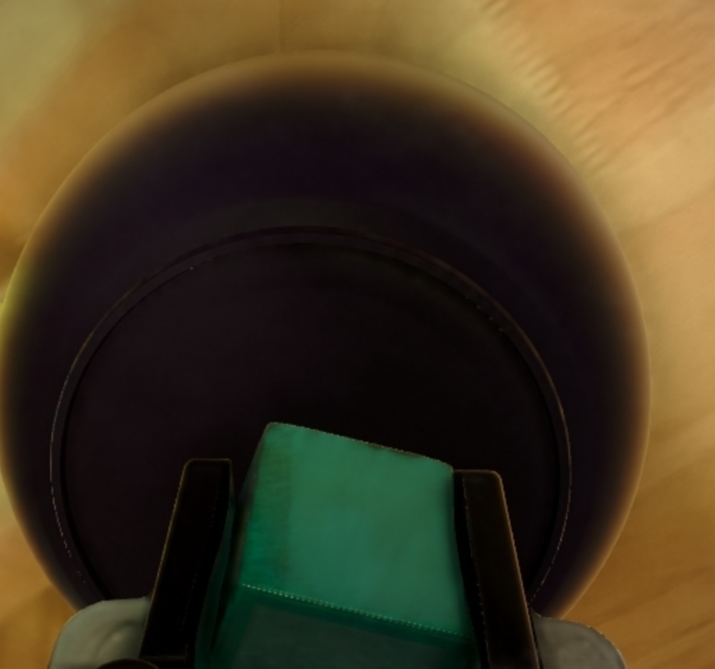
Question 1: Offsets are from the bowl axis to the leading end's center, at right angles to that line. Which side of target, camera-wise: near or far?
Near.

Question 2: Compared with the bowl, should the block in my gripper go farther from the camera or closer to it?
It should go farther from the camera.

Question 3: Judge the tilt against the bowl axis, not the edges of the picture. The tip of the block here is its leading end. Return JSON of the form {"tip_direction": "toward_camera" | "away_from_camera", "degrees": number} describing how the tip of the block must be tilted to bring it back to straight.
{"tip_direction": "away_from_camera", "degrees": 18.6}

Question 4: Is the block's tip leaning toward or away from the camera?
It's leaning toward the camera.

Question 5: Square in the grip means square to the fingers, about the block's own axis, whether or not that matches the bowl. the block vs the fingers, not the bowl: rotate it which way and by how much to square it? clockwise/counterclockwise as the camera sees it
counterclockwise, 15.8°

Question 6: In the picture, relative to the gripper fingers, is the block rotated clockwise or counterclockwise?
It's rotated clockwise.

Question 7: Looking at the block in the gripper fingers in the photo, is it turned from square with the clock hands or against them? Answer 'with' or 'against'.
with

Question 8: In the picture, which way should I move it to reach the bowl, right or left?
left

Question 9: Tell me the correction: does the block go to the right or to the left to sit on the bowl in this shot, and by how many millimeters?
To the left, 6 millimeters
